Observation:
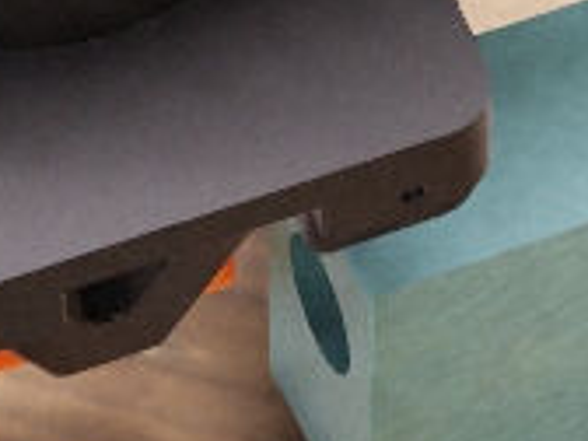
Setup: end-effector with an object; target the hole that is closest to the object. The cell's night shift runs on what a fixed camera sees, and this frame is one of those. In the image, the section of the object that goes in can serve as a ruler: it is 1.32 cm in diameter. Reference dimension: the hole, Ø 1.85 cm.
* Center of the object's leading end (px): [222, 246]
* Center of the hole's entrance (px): [319, 303]
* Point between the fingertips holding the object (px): [91, 312]
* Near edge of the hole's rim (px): [336, 298]
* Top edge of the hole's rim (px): [294, 230]
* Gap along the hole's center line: 9.2 mm
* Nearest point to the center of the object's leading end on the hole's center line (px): [248, 328]
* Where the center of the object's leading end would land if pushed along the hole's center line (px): [293, 222]
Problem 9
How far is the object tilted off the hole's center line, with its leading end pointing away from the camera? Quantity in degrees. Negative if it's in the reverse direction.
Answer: 1
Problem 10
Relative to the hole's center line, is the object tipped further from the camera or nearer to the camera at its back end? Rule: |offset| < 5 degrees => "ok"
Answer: ok
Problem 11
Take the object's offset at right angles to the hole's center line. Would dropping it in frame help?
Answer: Yes
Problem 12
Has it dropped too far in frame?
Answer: No
